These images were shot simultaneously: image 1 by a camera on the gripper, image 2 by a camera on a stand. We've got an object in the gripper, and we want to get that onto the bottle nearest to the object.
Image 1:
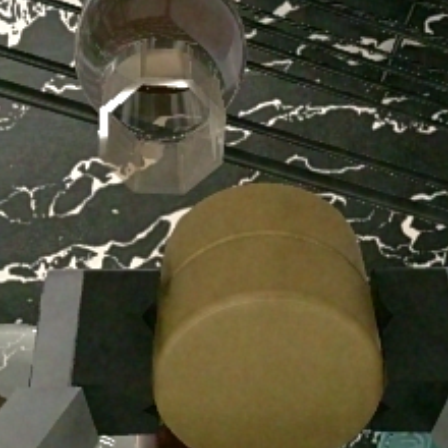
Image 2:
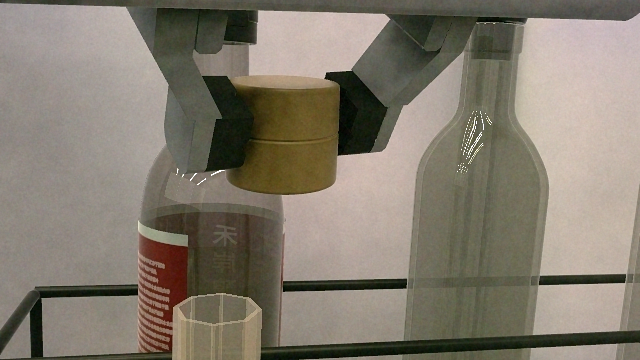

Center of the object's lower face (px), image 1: (262, 266)
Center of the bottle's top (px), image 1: (162, 137)
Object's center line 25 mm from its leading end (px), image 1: (269, 382)
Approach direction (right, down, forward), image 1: [-0.12, -0.37, 0.92]
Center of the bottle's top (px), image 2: (217, 308)
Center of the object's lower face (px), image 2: (281, 179)
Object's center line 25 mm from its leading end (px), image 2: (283, 85)
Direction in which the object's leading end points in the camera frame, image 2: [-0.04, 0.96, 0.28]
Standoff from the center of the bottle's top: 36.5 mm
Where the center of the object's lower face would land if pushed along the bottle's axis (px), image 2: (275, 308)
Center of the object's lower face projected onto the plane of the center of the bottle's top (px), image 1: (241, 168)
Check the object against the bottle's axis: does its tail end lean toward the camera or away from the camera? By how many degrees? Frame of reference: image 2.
Toward, 6.8 degrees
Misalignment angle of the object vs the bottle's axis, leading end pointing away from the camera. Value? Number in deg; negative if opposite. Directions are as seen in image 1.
-5.3
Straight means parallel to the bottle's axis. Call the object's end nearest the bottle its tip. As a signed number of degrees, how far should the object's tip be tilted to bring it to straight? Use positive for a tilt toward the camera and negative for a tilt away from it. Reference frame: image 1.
-5.3°
